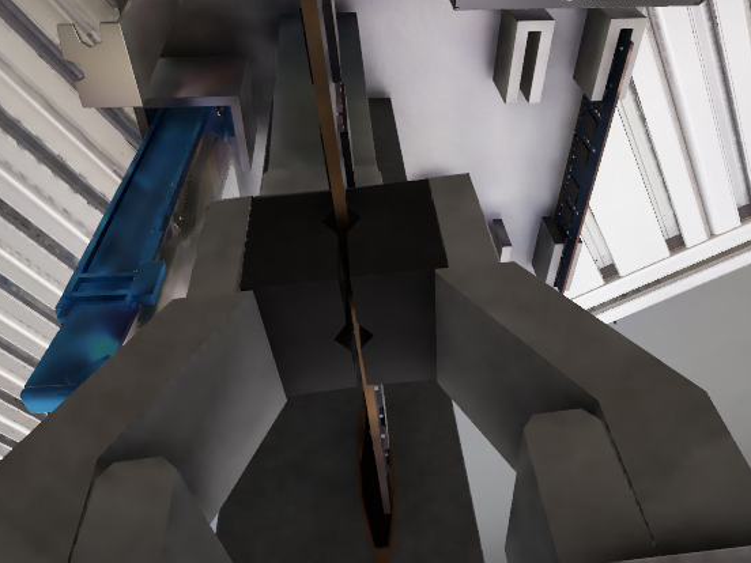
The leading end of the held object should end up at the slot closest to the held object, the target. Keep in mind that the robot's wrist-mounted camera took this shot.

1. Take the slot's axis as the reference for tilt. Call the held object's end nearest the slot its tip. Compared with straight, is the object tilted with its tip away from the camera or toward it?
It's tilted with its tip away from the camera.

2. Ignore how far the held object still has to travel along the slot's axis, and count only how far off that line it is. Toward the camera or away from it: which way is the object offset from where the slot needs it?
Away

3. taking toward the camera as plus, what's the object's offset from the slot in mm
-3.1 mm

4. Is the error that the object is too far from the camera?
Yes

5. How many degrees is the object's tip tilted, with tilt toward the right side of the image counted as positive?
5°

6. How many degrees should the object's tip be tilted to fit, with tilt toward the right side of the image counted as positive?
-5°

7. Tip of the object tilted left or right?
Right

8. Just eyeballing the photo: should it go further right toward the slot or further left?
It should go further left.

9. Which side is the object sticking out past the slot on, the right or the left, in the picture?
right

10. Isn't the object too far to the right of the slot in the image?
Yes
